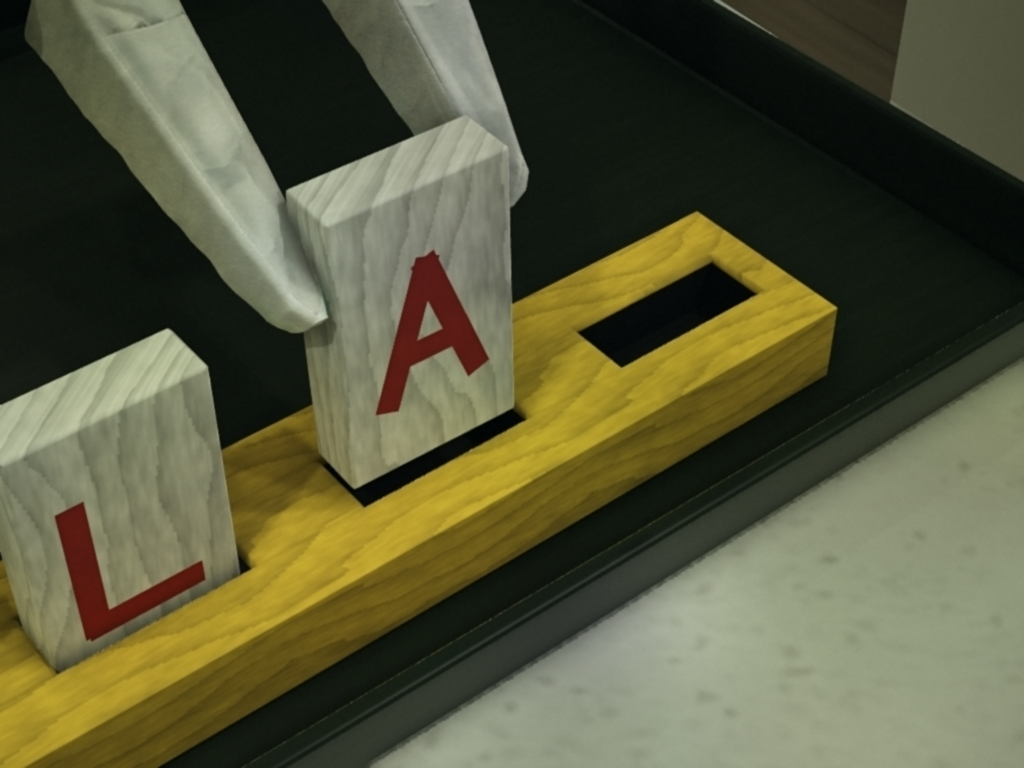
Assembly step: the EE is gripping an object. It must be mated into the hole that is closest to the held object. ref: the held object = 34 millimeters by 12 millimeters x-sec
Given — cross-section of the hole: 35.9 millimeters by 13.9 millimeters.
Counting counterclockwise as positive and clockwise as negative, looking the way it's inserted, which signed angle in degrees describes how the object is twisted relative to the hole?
-2°

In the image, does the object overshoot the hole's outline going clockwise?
Yes.

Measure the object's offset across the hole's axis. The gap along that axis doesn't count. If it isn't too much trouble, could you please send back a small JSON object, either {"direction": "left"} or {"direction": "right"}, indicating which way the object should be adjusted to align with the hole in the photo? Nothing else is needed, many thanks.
{"direction": "right"}

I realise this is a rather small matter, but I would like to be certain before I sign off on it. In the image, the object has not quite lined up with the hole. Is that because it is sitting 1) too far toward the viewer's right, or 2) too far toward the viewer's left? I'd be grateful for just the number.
2

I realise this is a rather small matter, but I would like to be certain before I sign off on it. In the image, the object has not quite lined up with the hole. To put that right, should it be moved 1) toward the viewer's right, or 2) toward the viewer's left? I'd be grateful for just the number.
1

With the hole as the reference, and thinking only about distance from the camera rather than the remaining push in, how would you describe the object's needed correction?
Further from the camera

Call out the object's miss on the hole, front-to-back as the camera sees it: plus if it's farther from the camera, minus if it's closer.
-2.7 mm
